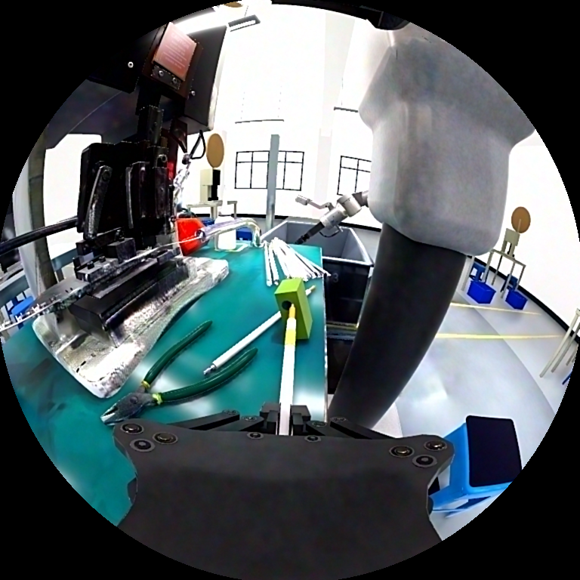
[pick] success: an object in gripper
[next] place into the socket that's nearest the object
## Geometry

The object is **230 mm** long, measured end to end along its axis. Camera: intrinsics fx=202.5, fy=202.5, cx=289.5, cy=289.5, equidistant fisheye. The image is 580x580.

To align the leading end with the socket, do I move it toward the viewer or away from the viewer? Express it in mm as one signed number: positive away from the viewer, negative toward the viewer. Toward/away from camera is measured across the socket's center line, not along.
5.0
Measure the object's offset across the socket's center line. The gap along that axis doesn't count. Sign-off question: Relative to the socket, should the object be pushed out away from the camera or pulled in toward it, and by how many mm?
Out away from the camera, 5.0 mm
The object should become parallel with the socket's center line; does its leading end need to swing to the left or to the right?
Right
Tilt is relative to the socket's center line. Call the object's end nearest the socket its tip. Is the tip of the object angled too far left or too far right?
Too far left
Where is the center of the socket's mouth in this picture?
[287, 305]
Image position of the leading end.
[292, 304]
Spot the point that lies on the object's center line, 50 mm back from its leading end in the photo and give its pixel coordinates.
[290, 340]
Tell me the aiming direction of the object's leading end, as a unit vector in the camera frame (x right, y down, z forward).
[0.05, -0.49, 0.87]
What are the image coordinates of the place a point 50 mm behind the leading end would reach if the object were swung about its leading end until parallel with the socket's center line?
[279, 337]
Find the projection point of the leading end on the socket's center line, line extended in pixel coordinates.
[286, 307]
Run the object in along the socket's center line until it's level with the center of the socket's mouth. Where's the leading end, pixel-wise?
[293, 303]
